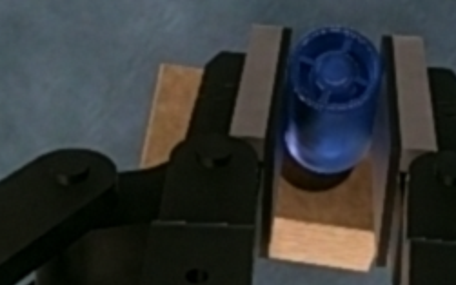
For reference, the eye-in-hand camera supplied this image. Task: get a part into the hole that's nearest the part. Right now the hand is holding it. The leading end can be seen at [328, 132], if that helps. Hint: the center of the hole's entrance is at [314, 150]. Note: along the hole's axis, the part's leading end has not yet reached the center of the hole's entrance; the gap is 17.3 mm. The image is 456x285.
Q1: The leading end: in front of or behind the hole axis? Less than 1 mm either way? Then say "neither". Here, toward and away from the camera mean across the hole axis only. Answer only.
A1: In front
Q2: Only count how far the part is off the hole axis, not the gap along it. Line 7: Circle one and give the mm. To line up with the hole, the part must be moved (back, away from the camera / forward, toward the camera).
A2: Back, away from the camera, 1 mm
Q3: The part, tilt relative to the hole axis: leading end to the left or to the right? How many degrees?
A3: 1° right
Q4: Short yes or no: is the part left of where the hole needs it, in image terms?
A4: No
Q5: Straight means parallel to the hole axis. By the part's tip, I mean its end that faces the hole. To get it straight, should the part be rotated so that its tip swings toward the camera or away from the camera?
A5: Away from the camera
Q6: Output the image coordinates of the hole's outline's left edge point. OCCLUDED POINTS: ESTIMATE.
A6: [272, 145]
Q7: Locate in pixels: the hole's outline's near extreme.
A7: [309, 191]
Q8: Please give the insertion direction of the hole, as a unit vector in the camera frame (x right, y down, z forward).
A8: [-0.03, 0.33, 0.94]
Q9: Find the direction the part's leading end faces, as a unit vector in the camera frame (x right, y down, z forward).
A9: [-0.03, 0.36, 0.93]
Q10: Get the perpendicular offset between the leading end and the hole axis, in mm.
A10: 3
